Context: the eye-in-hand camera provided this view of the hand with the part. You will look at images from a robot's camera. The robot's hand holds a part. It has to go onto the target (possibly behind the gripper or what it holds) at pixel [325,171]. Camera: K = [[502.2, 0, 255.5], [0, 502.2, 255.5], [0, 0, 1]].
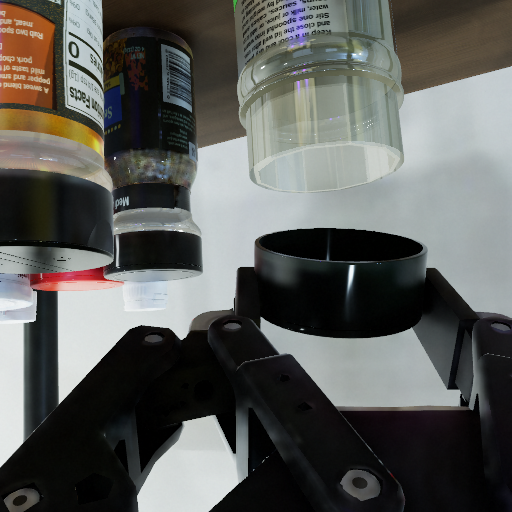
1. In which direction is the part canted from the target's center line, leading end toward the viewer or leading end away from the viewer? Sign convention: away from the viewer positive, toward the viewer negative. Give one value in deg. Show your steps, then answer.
If it were straight, the part would be seen about 80° from end-on
It's seen about 101° from end-on
Its tail end leans 101 - 80 = 21° away from the viewer, so its leading end points toward the viewer
Answer: -21
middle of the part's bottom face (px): (338, 242)
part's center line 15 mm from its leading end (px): (336, 287)
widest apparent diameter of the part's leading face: 174 px
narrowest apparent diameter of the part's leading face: 35 px
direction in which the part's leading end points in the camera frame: [0.01, -0.97, -0.23]
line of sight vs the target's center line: 72°
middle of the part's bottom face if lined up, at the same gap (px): (332, 244)
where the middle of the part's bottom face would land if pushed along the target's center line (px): (332, 168)
